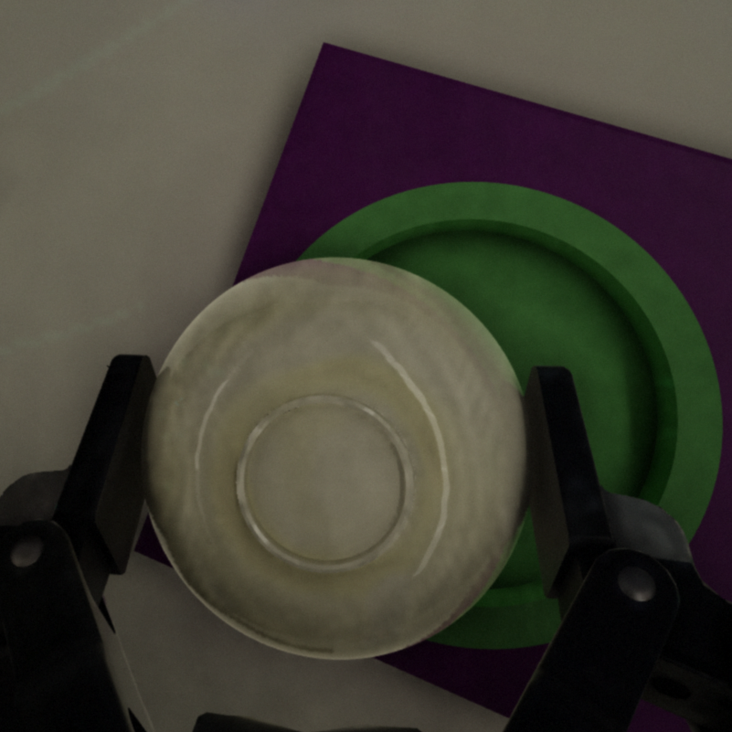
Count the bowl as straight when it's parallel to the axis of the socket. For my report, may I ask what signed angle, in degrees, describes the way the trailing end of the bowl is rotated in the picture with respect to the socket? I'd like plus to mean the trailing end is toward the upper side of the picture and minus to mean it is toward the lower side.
-2.1°
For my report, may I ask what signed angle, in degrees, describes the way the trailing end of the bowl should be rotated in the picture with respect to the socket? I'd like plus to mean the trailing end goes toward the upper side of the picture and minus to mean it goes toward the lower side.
+2.1°
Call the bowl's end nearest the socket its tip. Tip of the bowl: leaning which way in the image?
Left
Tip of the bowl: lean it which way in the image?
Right
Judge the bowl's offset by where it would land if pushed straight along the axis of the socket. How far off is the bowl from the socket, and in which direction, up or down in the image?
7.9 mm down
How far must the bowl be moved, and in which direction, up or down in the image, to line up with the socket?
7.9 mm up
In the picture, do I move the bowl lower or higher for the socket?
Move it higher in the picture.
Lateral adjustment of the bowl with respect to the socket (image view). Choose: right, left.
Right
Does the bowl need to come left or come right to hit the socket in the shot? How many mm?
Right, 29.1 mm
